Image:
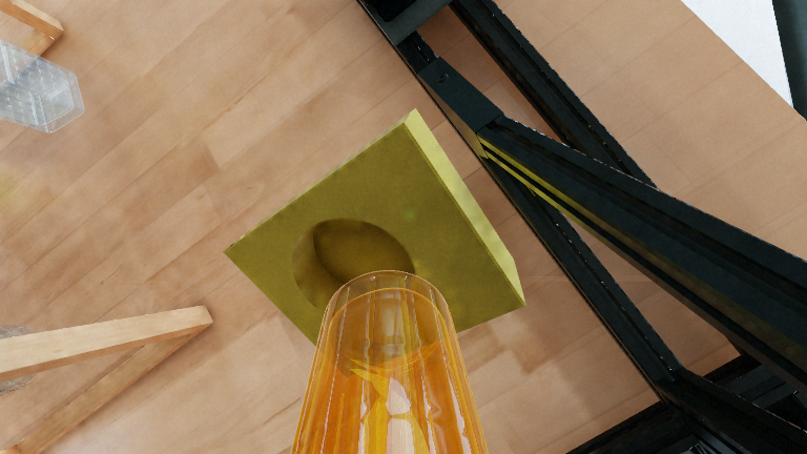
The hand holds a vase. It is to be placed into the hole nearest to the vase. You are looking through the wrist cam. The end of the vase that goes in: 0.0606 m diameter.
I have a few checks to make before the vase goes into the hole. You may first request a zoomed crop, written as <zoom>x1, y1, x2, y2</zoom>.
<zoom>180, 84, 550, 454</zoom>
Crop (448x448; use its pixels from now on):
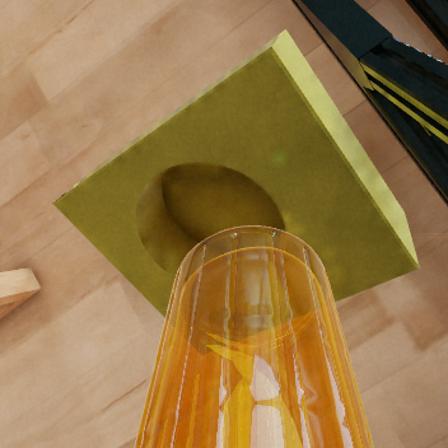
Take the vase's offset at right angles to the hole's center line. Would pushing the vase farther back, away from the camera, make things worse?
Yes
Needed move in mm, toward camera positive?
13 mm
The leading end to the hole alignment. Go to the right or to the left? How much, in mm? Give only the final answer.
23 mm left
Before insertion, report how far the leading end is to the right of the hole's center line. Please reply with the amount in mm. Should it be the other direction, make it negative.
+23
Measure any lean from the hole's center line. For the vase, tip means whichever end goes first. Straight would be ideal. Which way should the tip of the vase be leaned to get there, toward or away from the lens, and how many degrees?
Toward the lens, 4.4°
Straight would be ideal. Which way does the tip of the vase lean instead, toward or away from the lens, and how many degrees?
Away from the lens, 4.4°
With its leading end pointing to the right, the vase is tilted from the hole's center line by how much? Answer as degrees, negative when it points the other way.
-10.7
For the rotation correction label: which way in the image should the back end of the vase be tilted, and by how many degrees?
Left, 10.7°
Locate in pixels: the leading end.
(251, 284)
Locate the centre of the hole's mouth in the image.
(209, 232)
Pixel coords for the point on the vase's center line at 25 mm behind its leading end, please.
(252, 334)
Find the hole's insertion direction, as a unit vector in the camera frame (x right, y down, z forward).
[0.14, -0.45, 0.88]
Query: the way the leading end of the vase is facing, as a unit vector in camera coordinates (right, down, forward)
[-0.06, -0.44, 0.90]
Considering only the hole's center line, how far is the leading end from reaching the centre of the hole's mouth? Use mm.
6 mm
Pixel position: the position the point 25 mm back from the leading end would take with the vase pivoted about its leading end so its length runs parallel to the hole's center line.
(238, 334)
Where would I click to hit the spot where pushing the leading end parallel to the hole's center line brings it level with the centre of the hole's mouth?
(254, 274)
